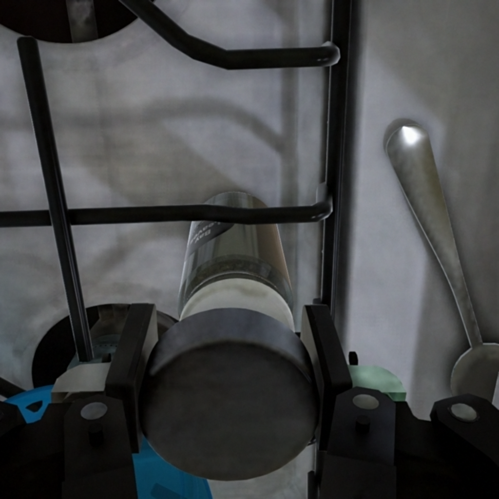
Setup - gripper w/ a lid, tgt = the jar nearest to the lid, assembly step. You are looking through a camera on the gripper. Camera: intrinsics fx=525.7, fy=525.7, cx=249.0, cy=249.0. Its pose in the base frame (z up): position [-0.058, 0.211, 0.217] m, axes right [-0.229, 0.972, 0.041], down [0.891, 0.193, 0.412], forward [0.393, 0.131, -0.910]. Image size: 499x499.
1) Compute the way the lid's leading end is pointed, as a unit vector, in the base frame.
[0.01, 0.02, -1.00]
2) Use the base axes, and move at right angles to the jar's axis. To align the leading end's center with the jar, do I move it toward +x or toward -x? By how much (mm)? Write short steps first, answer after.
Move to the right ≈ 2.3 mm, along [-0.24, 0.97, 0.00]
Move away from the viewer ≈ 12.2 mm, along [0.97, 0.24, 0.00]
x: 2.3 × -0.24 + 12.2 × 0.97 = 11.3 mm
=> +x, 11.3 mm
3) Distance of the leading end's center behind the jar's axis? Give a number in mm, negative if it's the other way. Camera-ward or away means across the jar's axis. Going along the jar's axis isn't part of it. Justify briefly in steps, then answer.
Leading end at (229, 378), jar at (236, 337)
Gap along the axis ≈ 37.0 mm
Pushed straight on, it lands at (229, 306)
Its miss has a component of 31.5 px toward the viewer
Scale that way ≈ 2.59 px/mm
Offset = 31.5 / 2.59 = 12.2 mm
=> -12.2
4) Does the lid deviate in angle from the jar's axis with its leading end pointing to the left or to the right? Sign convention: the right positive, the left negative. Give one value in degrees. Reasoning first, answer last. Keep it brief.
Leading end at (229, 378)
10 mm back along its center line: (229, 404)
If it were straight, that would be at (230, 404)
The difference has a component of 0.7 px to the left
At about 4.1 px/mm, that's 0.7 / 4.1 = 0.2 mm
Its back end leans asin(0.2 / 10) = 1° that way, so its leading end points to the right
=> 1
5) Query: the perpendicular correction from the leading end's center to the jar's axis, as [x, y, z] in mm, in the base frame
[11.3, 5.1, 0.0]
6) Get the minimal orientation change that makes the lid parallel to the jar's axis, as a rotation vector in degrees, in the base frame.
[-1, 0, 0]
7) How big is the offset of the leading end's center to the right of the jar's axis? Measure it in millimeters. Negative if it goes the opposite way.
-2.3
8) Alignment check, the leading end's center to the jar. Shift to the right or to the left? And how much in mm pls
right, 2.3 mm
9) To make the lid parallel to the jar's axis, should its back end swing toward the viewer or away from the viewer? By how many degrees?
away, 1 deg
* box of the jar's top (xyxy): [178, 286, 294, 384]
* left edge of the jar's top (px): (177, 339)
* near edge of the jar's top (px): (235, 285)
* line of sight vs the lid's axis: 38 deg
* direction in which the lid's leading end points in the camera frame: [-0.02, -0.40, 0.91]
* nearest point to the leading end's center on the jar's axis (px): (239, 414)
